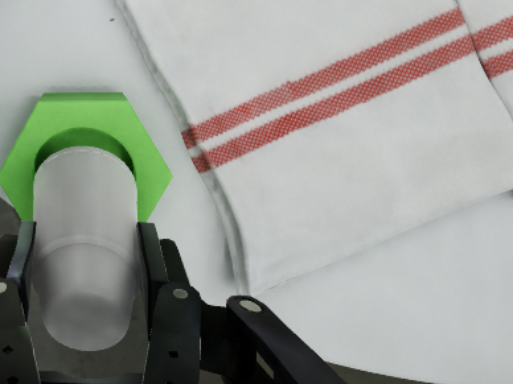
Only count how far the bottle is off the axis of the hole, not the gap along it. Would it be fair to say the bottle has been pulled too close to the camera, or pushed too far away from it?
pushed

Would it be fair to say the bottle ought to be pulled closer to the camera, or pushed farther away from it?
pulled

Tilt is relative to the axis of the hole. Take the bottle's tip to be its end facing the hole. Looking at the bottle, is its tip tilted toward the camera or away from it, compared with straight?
toward

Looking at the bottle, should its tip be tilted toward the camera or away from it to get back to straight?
away
